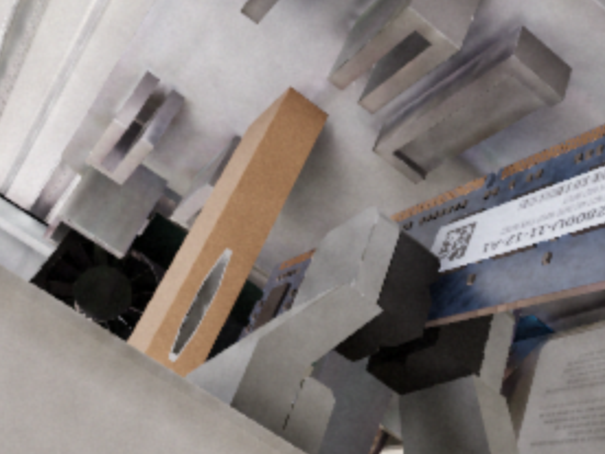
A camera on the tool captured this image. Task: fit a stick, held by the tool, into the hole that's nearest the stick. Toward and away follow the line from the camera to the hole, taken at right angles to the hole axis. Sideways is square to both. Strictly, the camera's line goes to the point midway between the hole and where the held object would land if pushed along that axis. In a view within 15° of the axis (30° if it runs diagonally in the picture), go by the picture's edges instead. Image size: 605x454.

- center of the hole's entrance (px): (201, 302)
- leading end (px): (252, 316)
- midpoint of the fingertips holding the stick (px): (419, 265)
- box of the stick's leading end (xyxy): [223, 265, 279, 370]
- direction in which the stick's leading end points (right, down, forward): [-0.50, 0.19, 0.85]
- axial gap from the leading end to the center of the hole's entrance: 15.0 mm
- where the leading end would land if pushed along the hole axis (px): (227, 328)
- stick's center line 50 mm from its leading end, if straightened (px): (364, 261)
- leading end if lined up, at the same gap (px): (224, 289)

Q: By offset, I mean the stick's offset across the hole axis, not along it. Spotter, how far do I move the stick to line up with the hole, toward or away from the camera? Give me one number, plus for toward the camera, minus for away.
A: +3.1 mm

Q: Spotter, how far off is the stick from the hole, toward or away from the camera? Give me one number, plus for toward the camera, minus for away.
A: -3.1 mm

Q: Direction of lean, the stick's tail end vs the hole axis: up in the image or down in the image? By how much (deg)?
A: down, 4 degrees

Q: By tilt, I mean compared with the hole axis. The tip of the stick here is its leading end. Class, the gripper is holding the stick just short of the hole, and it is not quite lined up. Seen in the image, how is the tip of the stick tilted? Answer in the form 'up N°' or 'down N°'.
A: up 4°
